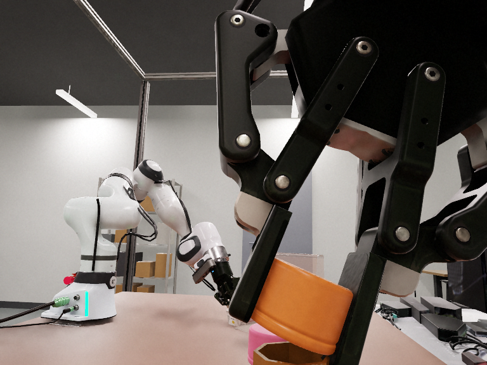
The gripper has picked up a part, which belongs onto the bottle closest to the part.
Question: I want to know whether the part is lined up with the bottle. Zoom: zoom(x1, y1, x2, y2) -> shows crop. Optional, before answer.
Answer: zoom(200, 195, 370, 365)
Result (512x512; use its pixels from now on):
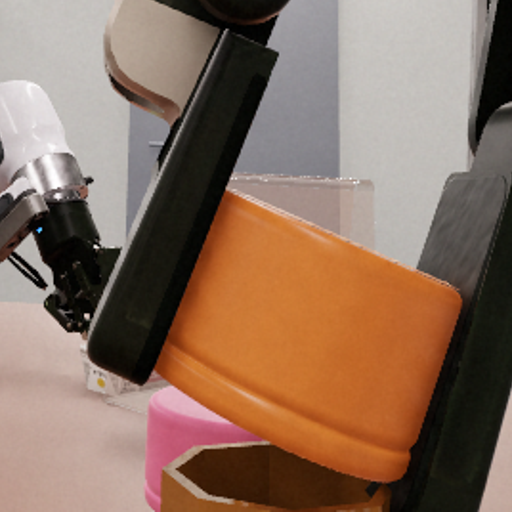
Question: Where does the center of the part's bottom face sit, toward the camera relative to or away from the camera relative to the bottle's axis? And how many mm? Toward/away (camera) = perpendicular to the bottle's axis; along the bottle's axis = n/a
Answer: toward, 0.6 mm
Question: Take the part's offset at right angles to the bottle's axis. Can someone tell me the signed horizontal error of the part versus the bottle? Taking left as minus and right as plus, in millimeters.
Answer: -1.7 mm
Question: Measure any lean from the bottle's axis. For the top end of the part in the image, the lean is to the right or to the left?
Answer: right
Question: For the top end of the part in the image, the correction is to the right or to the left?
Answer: left
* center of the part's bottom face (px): (265, 412)
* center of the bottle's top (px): (280, 473)
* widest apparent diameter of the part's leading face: 297 px
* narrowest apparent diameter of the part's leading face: 50 px
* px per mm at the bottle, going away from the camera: 2.8
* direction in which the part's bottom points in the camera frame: [-0.40, 0.90, -0.16]
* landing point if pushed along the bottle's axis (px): (264, 474)
